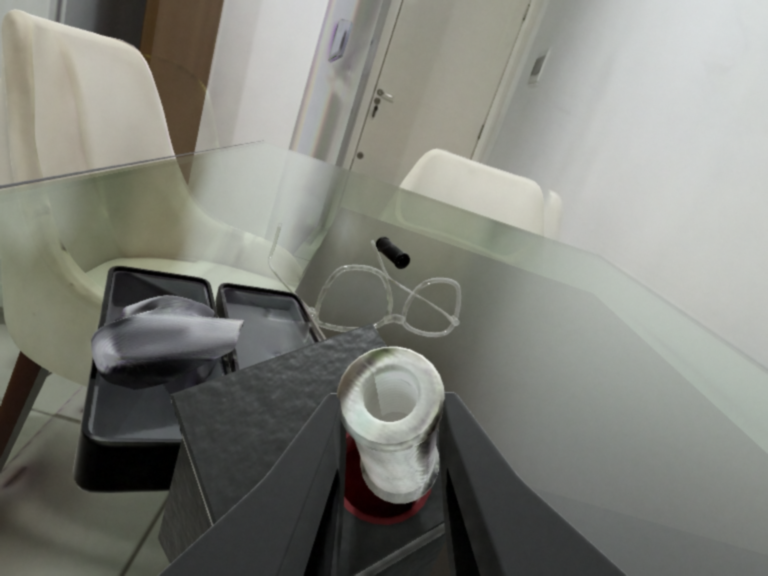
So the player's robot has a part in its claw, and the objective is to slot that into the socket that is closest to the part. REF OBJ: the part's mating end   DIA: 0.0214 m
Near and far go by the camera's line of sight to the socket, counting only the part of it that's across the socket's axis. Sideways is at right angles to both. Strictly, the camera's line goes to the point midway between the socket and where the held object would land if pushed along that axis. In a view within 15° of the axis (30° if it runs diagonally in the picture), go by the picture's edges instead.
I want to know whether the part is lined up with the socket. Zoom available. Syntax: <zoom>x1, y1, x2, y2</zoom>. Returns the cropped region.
<zoom>310, 296, 590, 576</zoom>
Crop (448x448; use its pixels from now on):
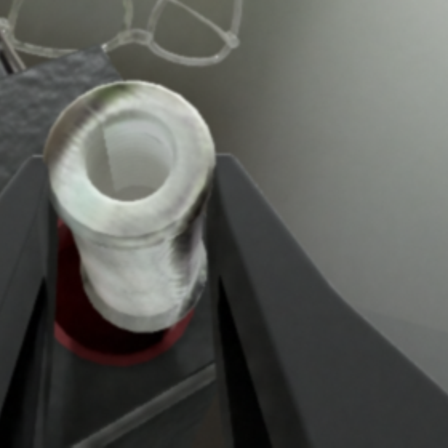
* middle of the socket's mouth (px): [115, 275]
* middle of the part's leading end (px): [144, 267]
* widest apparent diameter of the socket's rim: 154 px
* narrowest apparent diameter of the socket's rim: 144 px
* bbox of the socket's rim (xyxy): [40, 204, 188, 355]
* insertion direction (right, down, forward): [-0.18, 0.62, 0.76]
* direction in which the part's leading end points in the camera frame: [0.08, 0.55, 0.83]
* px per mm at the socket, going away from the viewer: 5.3
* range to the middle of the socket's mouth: 15.9 cm
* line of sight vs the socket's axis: 22°
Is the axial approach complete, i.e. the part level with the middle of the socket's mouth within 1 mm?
no
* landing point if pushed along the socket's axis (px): [133, 285]
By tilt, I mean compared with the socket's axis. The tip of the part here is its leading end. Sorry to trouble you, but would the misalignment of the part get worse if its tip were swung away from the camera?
Yes
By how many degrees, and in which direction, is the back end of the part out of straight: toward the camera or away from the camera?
12°, toward the camera
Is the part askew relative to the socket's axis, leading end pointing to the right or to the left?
right
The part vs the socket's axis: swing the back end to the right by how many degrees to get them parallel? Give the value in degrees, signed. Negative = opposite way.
10
